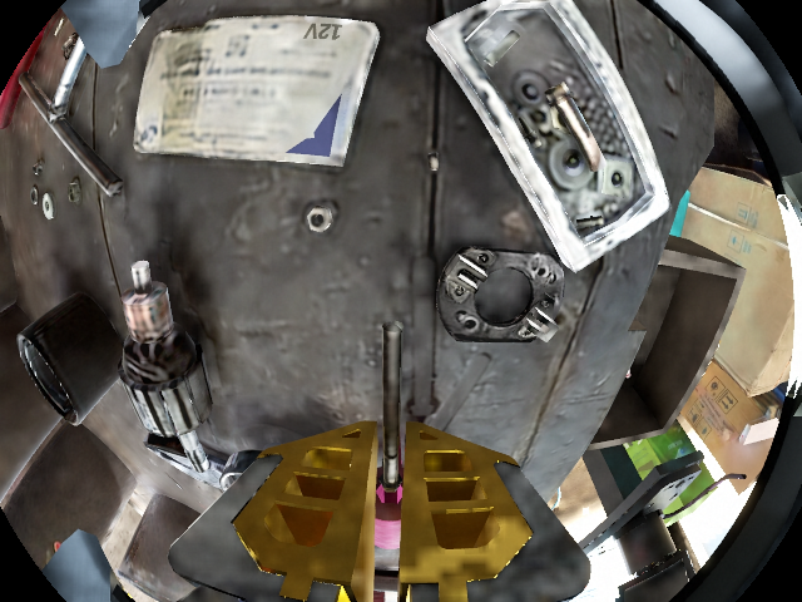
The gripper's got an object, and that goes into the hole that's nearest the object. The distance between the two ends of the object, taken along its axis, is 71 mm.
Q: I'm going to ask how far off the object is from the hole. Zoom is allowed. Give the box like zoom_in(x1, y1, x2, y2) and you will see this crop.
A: zoom_in(290, 410, 420, 540)
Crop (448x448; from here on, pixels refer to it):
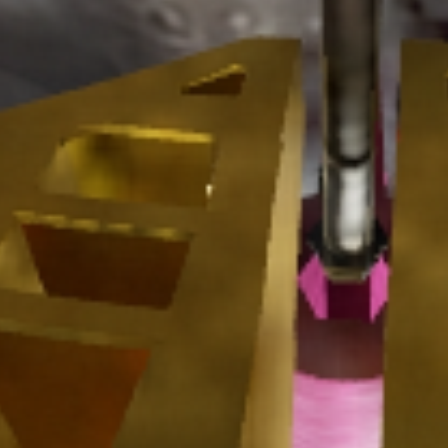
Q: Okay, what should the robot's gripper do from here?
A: It's lined up and straight, so push it straight in.
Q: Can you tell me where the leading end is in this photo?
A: (347, 257)
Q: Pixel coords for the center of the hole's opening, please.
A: (346, 281)
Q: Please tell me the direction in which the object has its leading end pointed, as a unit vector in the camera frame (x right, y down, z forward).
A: [-0.03, 0.89, 0.45]
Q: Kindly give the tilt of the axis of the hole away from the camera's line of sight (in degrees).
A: 28 deg
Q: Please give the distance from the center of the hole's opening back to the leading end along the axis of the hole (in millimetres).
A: 5.1 mm
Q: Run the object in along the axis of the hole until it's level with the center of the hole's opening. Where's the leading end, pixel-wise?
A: (347, 279)
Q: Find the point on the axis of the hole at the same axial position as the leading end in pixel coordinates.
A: (347, 260)
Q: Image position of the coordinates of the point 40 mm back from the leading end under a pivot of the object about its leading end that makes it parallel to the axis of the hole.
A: (352, 19)
